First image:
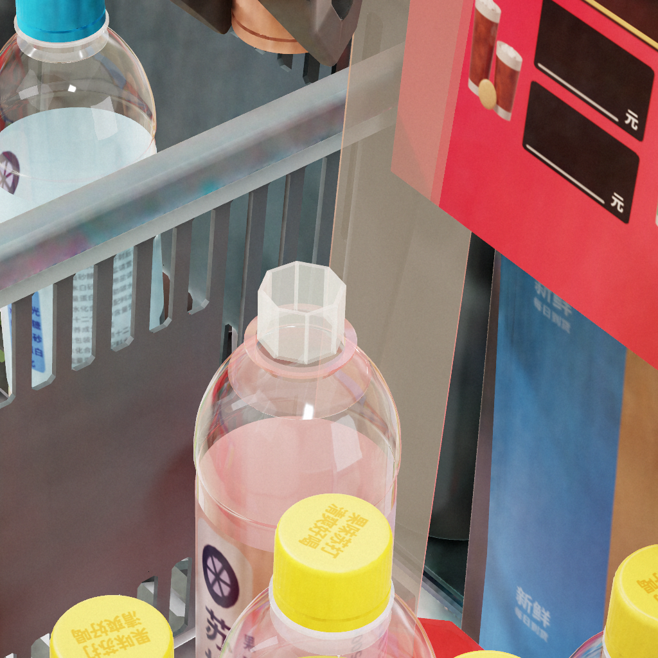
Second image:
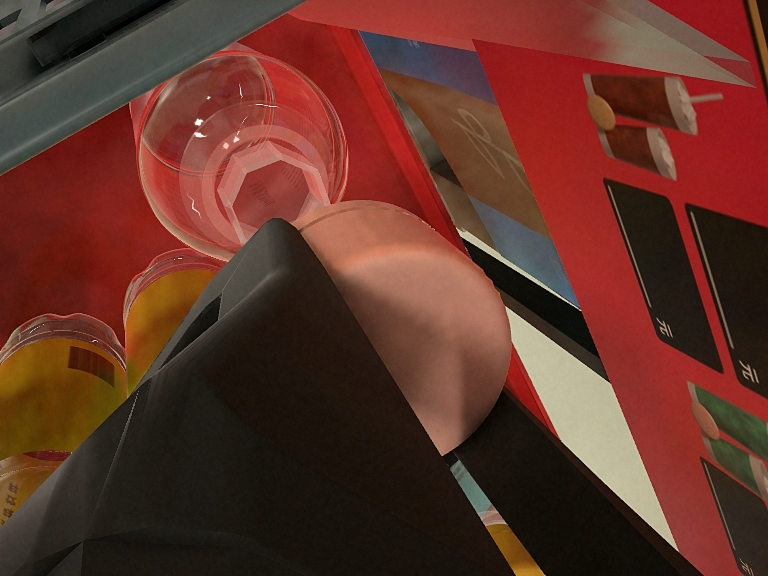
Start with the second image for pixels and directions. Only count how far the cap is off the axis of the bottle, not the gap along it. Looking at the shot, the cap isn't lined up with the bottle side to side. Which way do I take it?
Right

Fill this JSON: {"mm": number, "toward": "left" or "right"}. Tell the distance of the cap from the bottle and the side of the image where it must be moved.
{"mm": 4, "toward": "right"}

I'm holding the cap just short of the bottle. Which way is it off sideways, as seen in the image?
Left.

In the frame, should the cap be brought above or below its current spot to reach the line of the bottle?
Below

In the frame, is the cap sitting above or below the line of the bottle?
Above

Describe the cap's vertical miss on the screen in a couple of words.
Too far up
